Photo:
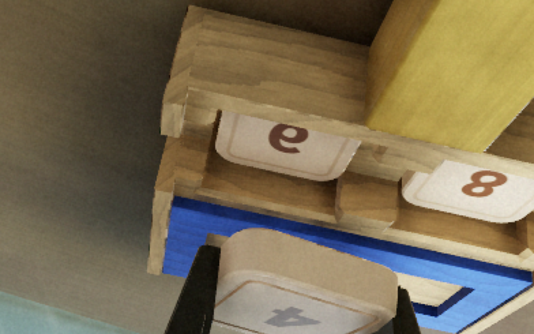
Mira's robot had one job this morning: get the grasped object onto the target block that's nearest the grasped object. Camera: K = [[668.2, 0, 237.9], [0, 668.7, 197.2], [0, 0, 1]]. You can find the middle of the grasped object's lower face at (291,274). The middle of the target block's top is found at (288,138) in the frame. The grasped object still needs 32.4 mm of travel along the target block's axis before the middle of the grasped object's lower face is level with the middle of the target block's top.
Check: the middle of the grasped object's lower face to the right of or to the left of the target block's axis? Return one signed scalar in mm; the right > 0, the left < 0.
4.0
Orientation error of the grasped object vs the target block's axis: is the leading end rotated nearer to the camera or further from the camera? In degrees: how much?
nearer, 1°
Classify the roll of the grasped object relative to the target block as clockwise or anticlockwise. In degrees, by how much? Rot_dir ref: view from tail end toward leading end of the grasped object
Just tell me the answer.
clockwise, 13°
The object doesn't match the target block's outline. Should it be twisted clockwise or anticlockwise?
anticlockwise
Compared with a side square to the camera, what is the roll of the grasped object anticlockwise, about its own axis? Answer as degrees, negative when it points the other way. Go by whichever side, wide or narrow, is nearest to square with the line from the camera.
-23
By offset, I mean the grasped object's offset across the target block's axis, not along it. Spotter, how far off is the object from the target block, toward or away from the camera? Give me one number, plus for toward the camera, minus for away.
+7.8 mm
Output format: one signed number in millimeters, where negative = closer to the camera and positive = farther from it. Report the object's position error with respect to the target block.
-7.8
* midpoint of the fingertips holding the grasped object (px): (286,315)
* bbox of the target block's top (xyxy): [211, 79, 380, 186]
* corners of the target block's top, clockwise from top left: (229,79), (380,113), (336,186), (211,159)
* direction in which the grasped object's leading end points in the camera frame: [0.16, -0.87, 0.47]
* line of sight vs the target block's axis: 56°
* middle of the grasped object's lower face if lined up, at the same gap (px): (266,288)
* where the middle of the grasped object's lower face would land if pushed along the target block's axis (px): (311,118)
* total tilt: 1°
